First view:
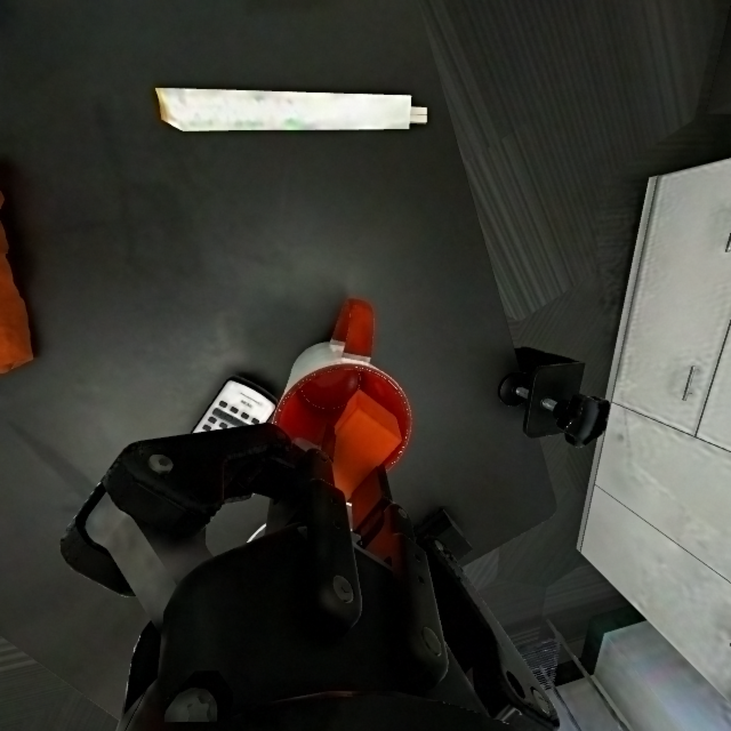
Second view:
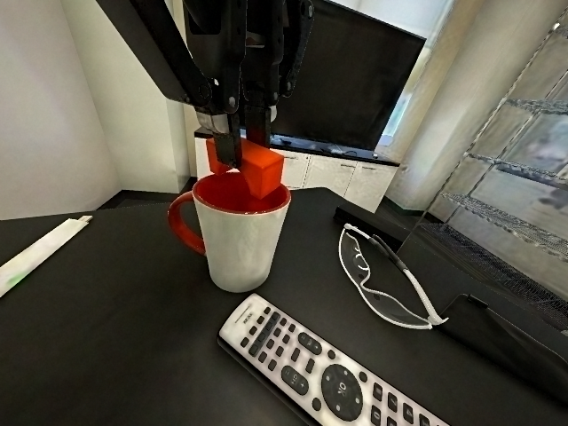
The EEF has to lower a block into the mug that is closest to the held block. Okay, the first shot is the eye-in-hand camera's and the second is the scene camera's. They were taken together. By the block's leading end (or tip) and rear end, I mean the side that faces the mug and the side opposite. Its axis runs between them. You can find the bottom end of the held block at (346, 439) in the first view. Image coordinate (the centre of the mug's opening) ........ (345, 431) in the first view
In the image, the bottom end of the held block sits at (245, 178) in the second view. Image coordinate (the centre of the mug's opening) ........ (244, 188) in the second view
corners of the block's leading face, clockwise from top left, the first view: (358, 387), (397, 417), (335, 486), (297, 460)
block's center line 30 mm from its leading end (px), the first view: (343, 466)
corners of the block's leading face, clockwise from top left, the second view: (209, 171), (233, 161), (280, 186), (260, 200)
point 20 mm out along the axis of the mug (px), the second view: (245, 167)
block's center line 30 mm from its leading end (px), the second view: (244, 147)
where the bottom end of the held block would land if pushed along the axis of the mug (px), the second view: (244, 188)
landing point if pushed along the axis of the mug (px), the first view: (344, 431)
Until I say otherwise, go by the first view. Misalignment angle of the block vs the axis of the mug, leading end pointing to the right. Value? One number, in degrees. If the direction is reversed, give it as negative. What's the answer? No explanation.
11
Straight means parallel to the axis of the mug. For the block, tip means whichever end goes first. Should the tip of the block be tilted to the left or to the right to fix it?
The tip should be tilted to the left.
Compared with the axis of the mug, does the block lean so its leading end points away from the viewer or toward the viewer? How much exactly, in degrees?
away, 5 degrees
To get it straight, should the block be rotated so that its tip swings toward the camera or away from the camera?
Toward the camera
